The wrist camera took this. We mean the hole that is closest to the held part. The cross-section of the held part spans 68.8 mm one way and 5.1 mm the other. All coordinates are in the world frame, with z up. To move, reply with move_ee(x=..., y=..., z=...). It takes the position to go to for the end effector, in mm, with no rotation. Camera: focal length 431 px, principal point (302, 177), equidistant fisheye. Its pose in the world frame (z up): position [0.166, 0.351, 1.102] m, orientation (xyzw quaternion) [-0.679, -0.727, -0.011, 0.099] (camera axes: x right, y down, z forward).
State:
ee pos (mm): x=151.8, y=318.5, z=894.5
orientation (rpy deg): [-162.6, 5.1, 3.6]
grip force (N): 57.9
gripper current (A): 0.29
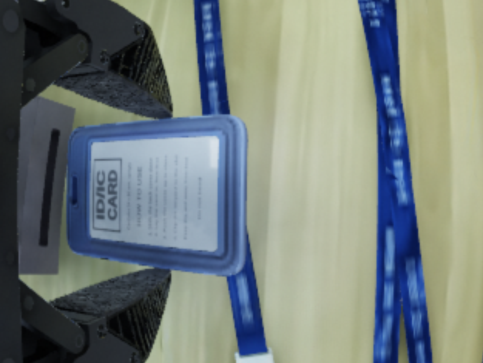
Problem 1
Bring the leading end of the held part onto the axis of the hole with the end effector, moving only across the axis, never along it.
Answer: move_ee(x=150.6, y=318.2, z=894.9)
